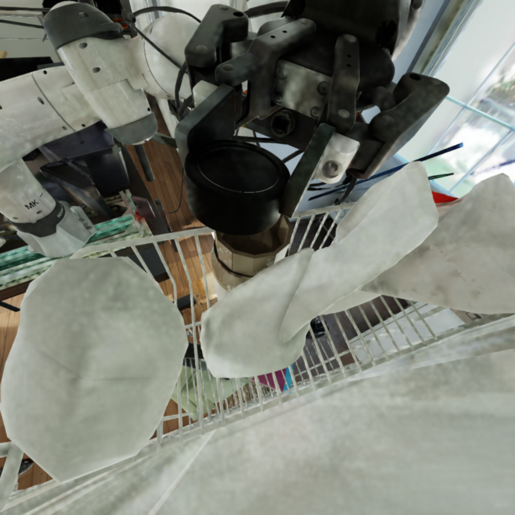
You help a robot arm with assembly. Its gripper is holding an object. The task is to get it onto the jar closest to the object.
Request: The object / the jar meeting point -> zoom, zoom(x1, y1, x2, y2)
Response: zoom(120, 120, 310, 310)
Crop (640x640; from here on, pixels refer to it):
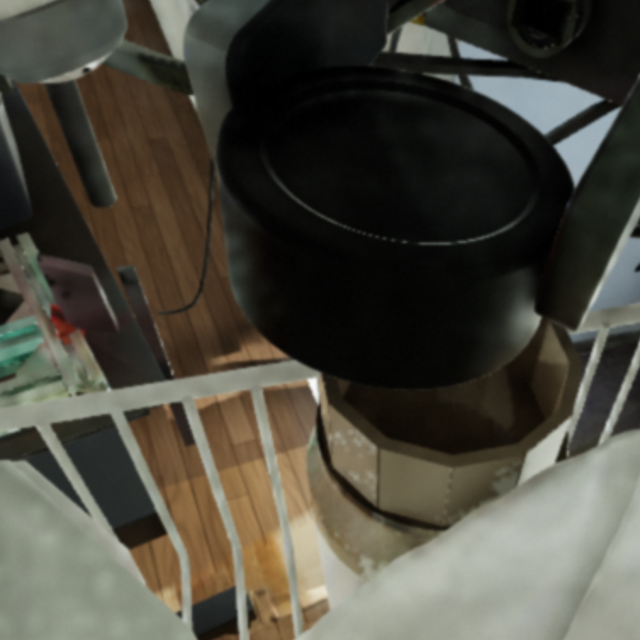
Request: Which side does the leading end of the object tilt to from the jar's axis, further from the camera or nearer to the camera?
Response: Nearer
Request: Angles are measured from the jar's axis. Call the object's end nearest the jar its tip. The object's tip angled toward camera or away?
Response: toward
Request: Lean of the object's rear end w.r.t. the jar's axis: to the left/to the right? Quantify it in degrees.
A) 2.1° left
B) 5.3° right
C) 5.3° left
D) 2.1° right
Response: B
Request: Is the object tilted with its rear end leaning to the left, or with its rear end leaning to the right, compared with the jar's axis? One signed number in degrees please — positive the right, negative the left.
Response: +5.3
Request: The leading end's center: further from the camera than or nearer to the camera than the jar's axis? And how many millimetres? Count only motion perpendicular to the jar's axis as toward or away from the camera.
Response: 8.5 mm further
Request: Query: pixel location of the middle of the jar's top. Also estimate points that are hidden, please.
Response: (452, 355)
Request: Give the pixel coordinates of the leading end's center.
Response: (391, 275)
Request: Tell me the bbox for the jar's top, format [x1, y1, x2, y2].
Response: [315, 265, 581, 466]
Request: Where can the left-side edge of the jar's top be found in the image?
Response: (316, 345)
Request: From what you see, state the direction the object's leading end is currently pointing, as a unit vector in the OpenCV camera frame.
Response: [-0.19, 0.58, 0.79]
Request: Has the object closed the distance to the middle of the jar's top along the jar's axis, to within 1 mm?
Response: No
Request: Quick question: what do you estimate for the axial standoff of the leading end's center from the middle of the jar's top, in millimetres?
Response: 6.7
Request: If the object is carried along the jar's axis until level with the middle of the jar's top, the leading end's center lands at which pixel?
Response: (390, 309)
